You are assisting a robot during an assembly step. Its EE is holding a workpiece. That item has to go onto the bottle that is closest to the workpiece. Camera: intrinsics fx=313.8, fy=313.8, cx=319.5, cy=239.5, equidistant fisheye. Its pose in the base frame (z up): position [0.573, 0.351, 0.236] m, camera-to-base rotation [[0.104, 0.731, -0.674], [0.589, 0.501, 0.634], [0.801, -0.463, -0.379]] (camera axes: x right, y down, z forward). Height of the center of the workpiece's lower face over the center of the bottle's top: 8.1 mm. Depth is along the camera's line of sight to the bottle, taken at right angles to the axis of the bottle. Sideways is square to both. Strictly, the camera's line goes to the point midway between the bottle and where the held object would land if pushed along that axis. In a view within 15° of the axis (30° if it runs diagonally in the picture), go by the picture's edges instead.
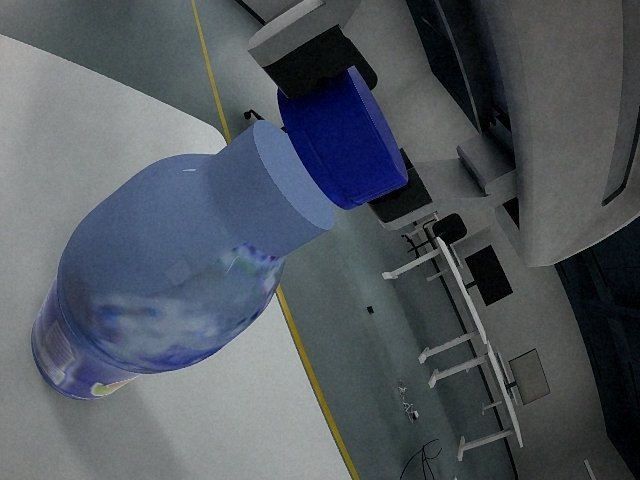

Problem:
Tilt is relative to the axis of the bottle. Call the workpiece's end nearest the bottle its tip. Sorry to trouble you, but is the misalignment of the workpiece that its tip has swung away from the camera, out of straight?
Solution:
Yes
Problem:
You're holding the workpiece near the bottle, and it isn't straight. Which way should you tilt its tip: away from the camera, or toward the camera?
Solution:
toward
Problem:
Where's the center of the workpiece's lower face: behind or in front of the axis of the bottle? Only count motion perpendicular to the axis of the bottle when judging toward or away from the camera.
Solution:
Behind
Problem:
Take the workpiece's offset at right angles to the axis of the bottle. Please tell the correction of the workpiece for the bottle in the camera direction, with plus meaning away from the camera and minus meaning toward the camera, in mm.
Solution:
-6.0 mm
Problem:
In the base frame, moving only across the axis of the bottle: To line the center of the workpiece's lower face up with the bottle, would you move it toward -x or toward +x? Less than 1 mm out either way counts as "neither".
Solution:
+x
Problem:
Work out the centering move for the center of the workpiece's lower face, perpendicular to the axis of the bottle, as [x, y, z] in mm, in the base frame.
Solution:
[6.7, -0.2, 0.0]
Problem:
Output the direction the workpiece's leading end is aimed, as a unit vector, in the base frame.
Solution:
[-0.11, -0.07, -0.99]
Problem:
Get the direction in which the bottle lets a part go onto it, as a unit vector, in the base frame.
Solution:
[0.00, 0.00, -1.00]
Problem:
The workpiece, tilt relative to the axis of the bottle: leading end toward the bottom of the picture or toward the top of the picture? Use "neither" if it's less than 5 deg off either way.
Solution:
Up
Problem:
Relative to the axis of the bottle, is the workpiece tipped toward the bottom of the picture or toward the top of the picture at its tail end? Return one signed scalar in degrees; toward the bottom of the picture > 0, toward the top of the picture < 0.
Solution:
7
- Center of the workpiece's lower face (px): [320, 143]
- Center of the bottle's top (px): [297, 172]
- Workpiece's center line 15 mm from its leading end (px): [368, 119]
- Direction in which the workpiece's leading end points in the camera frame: [-0.85, 0.34, 0.41]
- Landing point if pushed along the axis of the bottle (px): [297, 159]
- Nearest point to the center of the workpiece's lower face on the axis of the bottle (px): [322, 155]
